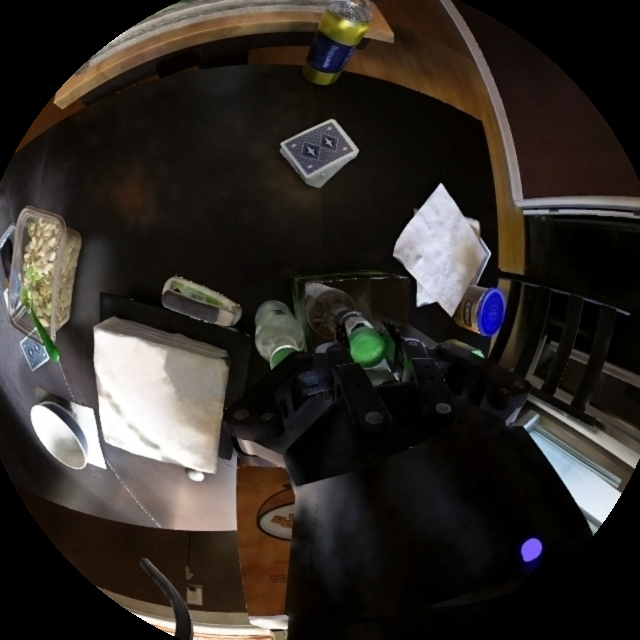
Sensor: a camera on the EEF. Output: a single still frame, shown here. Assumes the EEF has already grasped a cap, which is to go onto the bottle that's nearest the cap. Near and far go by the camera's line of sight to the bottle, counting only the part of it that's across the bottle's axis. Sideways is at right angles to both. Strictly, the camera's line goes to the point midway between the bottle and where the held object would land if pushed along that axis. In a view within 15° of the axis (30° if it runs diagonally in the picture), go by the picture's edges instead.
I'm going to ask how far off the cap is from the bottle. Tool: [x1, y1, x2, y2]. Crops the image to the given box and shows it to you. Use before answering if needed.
[330, 290, 430, 390]
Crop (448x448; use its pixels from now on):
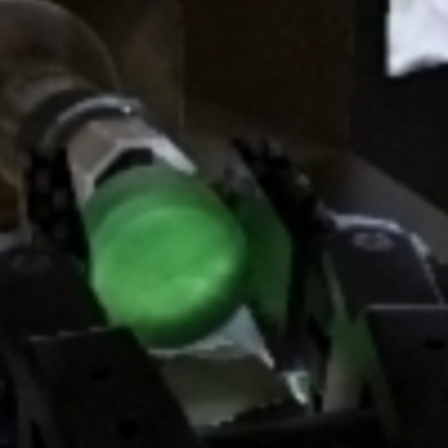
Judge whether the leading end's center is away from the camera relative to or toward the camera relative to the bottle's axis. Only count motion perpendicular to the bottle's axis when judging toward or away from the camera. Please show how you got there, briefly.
Leading end at (150, 242), bottle at (140, 196)
Gap along the axis ≈ 5.6 mm
Pushed straight on, it lands at (136, 231)
Its miss has a component of 18.0 px away from the camera
Scale that way ≈ 5.25 px/mm
Offset = 18.0 / 5.25 = 3.4 mm
So: away
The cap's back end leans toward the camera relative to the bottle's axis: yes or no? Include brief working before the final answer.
Leading end at (150, 242)
10 mm back along its center line: (161, 264)
If it were straight, that would be at (177, 264)
The difference has a component of 12.1 px toward the camera
At about 5.48 px/mm, that's 12.1 / 5.48 = 2.2 mm
Its back end leans asin(2.2 / 10) = 13° that way, so its leading end points away from the camera
So: yes
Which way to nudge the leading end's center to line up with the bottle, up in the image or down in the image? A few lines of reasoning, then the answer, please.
Leading end at (150, 242), bottle at (140, 196)
Gap along the axis ≈ 5.6 mm
Pushed straight on, it lands at (136, 231)
Its miss has a component of 30.4 px down in the image
Scale that way ≈ 6.14 px/mm
Offset = 30.4 / 6.14 = 5.0 mm
So: up
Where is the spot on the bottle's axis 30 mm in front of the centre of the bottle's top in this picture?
(228, 260)
